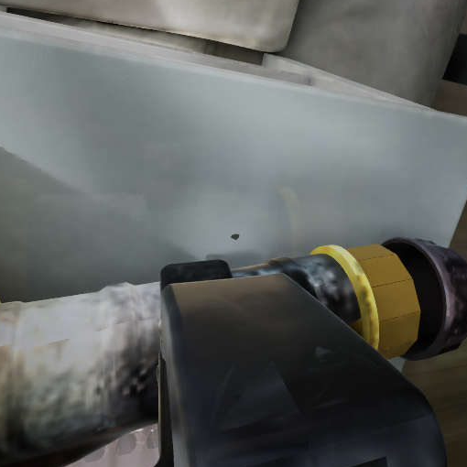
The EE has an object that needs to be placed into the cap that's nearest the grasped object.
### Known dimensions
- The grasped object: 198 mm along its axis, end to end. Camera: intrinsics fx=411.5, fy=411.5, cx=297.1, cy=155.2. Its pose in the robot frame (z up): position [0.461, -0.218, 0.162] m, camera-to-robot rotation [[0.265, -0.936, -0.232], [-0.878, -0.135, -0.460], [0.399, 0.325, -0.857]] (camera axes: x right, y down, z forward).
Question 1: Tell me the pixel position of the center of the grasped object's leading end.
(381, 297)

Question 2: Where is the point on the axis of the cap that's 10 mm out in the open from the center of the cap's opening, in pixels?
(383, 297)

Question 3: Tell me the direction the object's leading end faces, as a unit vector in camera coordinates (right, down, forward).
[0.88, -0.02, 0.47]

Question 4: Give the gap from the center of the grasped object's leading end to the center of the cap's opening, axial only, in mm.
12

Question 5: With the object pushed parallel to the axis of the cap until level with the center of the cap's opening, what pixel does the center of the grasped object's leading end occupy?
(401, 296)

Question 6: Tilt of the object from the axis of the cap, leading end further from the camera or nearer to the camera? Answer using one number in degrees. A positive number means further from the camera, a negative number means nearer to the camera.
-4.2

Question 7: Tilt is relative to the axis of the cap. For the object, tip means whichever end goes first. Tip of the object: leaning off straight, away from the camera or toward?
Toward

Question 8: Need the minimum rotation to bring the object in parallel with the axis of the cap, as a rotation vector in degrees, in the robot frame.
[-1, 0, -8]

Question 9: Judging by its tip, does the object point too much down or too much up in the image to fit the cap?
up

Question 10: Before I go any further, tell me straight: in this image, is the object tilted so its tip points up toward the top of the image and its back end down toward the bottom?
Yes

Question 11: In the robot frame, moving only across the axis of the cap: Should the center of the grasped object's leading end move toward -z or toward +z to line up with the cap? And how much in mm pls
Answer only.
1 mm -z

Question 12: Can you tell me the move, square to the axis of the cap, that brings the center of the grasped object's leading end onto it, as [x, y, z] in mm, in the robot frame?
[-0.2, 0.0, -0.6]

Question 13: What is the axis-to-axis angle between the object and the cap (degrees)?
8.3
